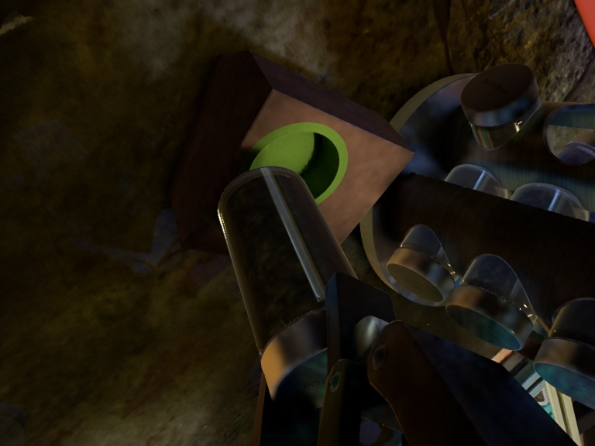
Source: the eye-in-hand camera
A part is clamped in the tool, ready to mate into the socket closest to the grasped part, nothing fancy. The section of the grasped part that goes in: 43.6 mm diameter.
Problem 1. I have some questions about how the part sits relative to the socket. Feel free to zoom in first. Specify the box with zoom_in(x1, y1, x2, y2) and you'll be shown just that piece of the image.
zoom_in(100, 90, 420, 410)
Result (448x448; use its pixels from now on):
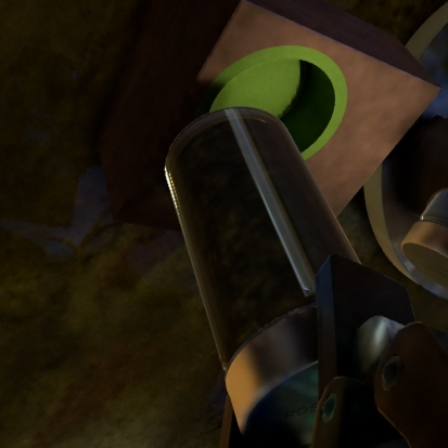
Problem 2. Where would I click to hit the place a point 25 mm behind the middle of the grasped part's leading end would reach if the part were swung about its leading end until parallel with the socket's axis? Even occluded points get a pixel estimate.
[250, 207]
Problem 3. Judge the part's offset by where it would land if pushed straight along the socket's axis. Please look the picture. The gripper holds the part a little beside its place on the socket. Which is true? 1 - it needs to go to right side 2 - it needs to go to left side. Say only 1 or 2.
1
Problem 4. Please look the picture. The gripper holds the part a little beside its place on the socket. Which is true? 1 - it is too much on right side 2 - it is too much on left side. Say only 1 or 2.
2
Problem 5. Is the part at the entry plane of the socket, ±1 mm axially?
no
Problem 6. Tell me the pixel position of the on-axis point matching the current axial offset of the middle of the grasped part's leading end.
[289, 147]
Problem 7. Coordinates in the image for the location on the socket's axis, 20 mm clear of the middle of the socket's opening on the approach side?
[291, 151]
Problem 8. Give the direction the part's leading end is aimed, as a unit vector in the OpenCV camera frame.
[-0.32, -0.67, 0.67]
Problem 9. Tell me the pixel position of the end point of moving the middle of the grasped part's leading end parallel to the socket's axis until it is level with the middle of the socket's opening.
[214, 123]
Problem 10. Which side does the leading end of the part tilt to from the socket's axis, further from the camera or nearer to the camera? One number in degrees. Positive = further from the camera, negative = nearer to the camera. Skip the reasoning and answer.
1
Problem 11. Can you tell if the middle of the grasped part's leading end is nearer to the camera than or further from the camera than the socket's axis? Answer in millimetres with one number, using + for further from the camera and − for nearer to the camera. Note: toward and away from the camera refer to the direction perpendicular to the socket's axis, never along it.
-9.3
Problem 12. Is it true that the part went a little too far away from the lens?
No
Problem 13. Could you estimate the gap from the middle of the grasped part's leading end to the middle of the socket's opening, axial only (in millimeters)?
17.7 mm
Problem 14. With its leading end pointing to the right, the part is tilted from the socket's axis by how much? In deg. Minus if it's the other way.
0
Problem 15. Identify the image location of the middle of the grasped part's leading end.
[227, 155]
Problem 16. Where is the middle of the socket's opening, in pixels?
[272, 116]
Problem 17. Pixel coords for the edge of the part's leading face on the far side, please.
[248, 192]
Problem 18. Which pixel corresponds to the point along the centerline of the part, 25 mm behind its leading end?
[249, 206]
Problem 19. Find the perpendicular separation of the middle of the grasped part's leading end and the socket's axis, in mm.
22.2 mm
